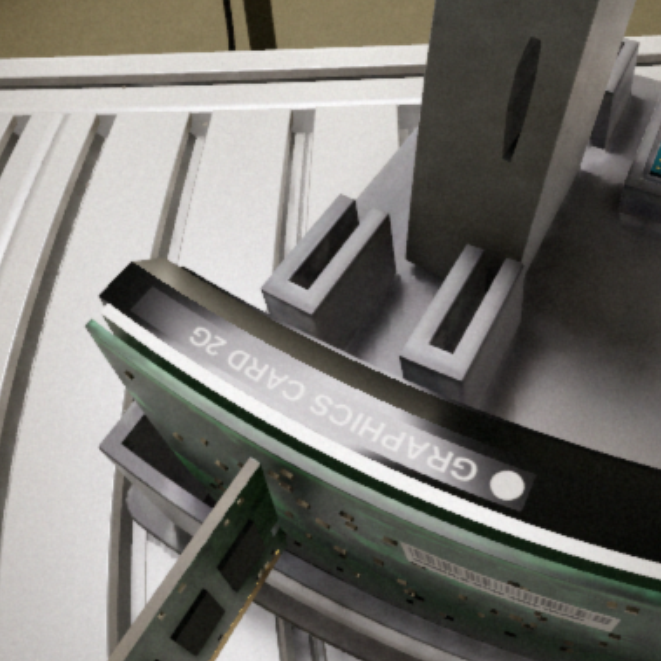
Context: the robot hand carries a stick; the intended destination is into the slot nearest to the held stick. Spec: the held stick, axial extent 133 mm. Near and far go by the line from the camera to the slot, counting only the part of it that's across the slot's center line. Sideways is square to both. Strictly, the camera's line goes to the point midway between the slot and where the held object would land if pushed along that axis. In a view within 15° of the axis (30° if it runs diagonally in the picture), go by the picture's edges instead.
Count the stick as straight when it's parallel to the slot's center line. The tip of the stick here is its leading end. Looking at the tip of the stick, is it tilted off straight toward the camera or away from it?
Away
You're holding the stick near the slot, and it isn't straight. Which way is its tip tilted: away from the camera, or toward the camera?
away
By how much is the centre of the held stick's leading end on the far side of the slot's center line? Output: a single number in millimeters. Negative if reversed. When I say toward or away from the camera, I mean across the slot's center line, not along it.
7.5
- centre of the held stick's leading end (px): (270, 507)
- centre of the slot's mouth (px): (518, 103)
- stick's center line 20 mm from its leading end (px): (193, 624)
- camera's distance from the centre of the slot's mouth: 13.7 cm
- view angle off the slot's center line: 42°
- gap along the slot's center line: 86.2 mm
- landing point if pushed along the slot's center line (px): (513, 133)
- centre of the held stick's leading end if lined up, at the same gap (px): (258, 488)
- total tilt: 5°
